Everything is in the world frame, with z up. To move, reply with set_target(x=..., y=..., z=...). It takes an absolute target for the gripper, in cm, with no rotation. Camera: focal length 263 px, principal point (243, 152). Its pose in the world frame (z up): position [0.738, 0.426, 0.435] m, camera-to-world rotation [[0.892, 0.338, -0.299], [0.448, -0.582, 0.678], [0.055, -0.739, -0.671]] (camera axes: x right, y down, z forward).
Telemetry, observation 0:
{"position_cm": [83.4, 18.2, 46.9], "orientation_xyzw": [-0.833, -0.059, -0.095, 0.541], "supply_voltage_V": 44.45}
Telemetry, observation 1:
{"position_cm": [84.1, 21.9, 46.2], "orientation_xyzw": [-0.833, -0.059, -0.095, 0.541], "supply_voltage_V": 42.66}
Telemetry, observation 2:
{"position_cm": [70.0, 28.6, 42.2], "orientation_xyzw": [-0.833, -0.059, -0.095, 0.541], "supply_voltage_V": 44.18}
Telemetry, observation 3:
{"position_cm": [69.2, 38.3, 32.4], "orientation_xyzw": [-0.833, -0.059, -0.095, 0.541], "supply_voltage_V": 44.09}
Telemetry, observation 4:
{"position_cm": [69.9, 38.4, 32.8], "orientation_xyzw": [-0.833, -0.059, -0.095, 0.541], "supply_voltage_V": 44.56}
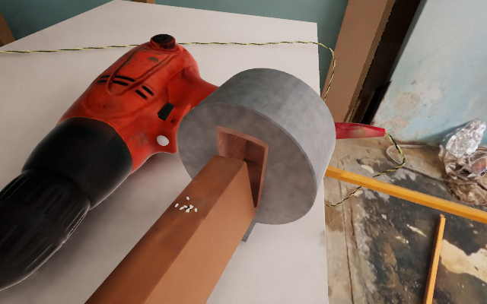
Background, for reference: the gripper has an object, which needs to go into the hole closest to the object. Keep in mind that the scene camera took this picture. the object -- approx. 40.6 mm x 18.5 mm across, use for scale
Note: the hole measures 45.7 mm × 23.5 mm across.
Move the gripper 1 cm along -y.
set_target(x=69.9, y=37.4, z=32.8)
